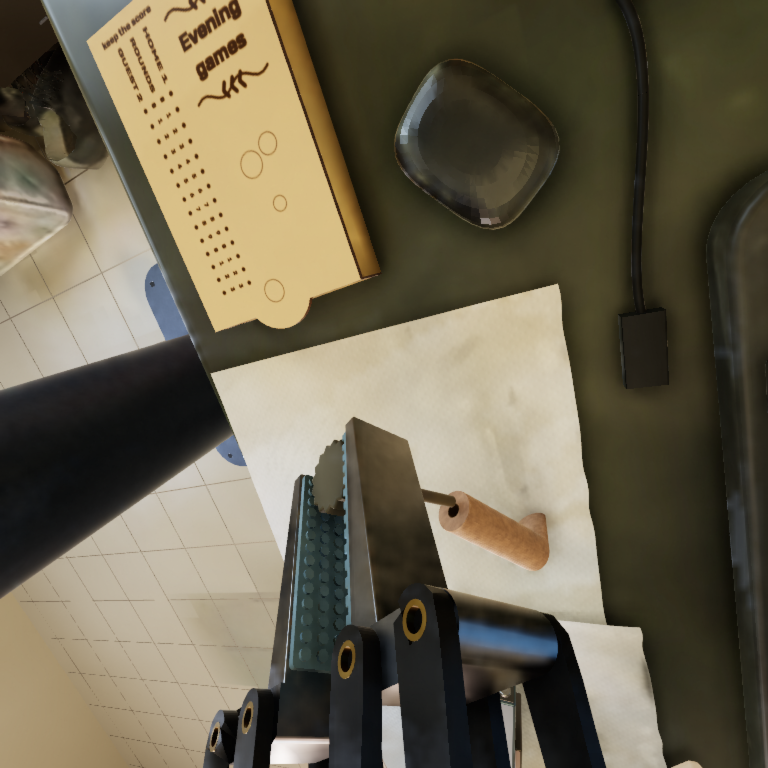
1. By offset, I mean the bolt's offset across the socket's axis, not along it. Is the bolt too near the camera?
Yes
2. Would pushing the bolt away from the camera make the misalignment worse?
No
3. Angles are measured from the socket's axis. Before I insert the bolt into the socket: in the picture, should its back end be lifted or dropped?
Lifted
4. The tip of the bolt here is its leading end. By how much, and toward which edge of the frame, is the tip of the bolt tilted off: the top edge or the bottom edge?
10.9° toward the top edge
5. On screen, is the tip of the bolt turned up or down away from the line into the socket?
up
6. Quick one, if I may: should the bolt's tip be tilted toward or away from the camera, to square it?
Toward
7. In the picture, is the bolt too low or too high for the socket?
It's too high in the picture.
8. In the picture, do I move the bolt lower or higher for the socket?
Move it lower in the picture.
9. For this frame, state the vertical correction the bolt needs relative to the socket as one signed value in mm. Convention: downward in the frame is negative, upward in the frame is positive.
-3.0 mm
